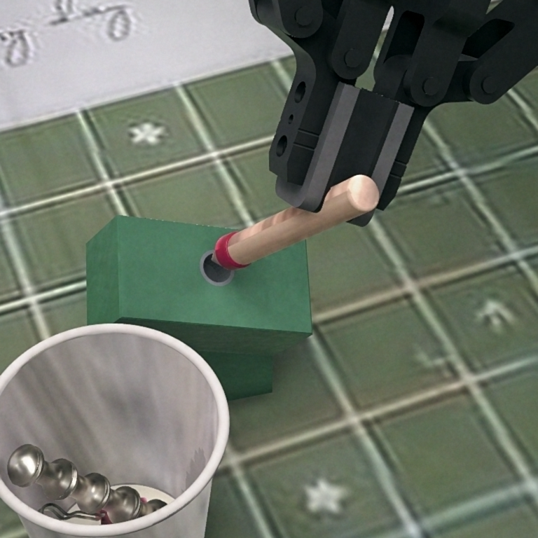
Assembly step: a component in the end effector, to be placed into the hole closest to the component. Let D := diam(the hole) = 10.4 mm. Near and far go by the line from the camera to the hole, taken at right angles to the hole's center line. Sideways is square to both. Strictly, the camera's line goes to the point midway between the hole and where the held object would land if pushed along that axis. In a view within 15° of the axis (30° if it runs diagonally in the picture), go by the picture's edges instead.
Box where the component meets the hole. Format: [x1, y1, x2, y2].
[180, 180, 280, 280]
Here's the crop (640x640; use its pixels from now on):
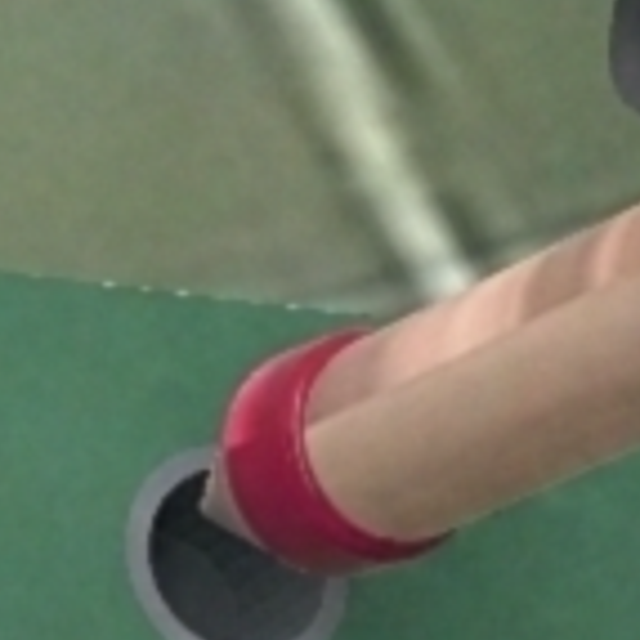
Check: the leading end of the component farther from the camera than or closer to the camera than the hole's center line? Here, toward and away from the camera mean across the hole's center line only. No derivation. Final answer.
closer
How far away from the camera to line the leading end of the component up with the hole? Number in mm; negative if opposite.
1.4
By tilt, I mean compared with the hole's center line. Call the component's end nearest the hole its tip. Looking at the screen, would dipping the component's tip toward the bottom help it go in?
Yes
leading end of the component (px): (209, 508)
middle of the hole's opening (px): (237, 560)
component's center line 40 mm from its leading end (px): (587, 344)
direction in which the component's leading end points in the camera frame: [-0.49, 0.19, 0.85]
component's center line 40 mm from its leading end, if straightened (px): (559, 252)
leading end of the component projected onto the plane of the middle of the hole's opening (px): (185, 526)
